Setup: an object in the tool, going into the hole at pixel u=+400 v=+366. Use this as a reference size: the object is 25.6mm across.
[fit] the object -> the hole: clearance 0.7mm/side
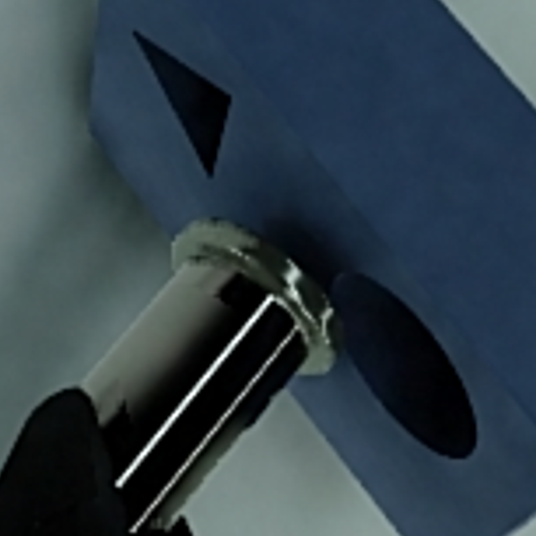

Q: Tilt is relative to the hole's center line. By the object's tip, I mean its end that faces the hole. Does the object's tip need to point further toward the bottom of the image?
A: Yes

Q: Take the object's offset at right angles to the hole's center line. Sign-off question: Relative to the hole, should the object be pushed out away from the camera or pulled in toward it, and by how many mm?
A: In toward the camera, 8.4 mm

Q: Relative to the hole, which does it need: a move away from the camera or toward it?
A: toward

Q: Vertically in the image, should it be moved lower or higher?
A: Lower

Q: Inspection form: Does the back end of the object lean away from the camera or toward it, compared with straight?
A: The back end leans 4° toward the camera.

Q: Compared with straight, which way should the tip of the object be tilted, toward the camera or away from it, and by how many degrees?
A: Toward the camera, 4°

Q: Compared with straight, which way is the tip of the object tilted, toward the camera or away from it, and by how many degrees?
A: Away from the camera, 4°
